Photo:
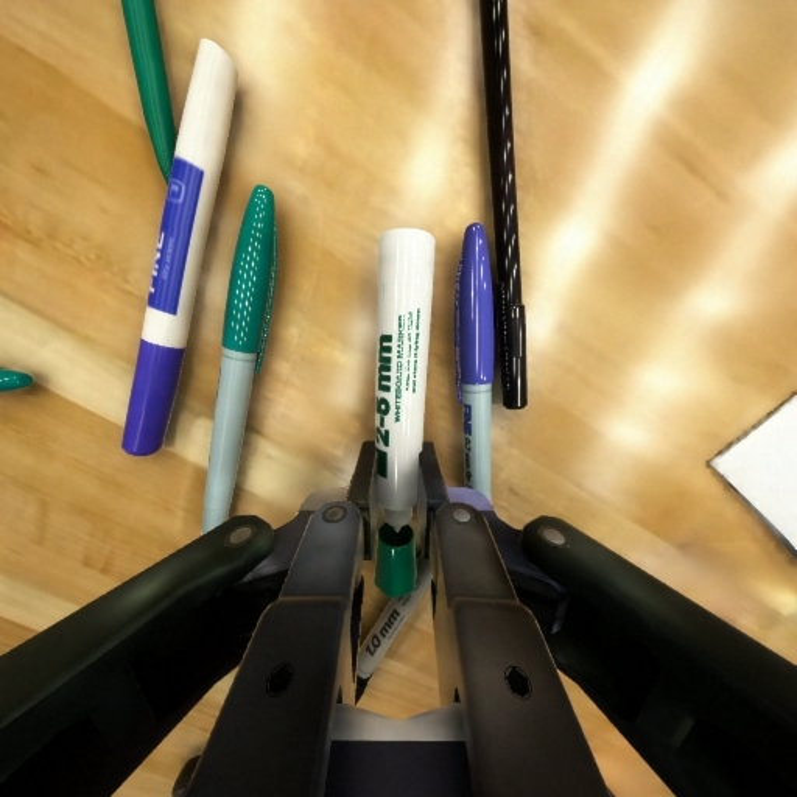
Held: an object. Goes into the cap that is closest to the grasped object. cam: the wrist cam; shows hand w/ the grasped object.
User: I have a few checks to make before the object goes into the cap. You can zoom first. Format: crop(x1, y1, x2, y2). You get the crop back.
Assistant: crop(330, 440, 500, 610)
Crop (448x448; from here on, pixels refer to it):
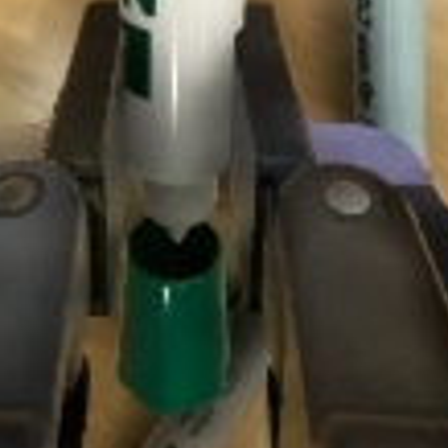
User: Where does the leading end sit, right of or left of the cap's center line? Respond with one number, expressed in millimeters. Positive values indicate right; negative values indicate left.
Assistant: 0
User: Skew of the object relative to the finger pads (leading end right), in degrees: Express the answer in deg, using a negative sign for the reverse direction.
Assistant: -1
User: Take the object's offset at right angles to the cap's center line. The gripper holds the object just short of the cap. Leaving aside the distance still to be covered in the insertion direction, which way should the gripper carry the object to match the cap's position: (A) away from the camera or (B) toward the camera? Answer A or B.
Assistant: A
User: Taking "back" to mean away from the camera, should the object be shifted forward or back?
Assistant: back
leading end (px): (177, 239)
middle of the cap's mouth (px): (174, 245)
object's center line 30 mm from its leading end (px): (183, 63)
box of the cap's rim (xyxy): [130, 214, 218, 280]
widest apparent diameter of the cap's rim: 88 px
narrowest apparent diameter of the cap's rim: 66 px
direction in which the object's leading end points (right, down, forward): [-0.03, 0.97, 0.23]
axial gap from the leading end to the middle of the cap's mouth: 3 mm
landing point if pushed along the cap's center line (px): (176, 253)
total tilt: 1 degree
